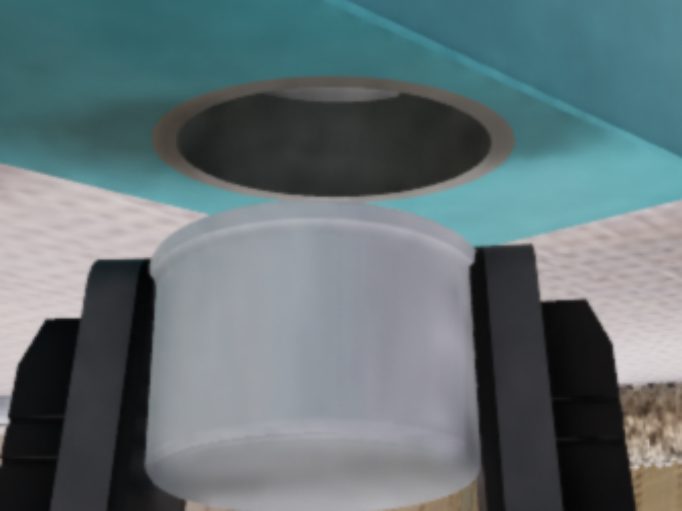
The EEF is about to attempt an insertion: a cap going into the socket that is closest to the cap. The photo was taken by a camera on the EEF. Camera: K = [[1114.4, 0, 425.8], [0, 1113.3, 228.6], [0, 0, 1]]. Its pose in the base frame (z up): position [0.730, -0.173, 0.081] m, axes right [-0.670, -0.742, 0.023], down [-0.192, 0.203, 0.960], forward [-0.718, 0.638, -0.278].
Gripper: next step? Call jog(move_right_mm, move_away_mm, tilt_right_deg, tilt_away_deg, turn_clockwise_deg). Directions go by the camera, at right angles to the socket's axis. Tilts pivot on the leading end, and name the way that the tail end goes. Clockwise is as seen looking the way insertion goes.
jog(1.8, 4.6, 0, 10, 0)
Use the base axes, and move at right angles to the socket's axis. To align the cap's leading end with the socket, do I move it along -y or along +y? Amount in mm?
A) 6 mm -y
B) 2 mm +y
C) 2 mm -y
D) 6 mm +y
B
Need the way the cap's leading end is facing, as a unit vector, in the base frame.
[-0.12, 0.12, -0.99]
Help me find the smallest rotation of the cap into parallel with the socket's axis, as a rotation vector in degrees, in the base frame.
[-7, -7, 0]
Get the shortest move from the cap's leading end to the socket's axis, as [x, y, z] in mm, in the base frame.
[-4.5, 2.2, 0.0]
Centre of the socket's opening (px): (335,149)
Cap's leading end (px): (318,274)
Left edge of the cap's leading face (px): (151,273)
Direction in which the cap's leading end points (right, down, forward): [-0.03, -0.90, 0.44]
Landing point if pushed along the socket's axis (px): (318,134)
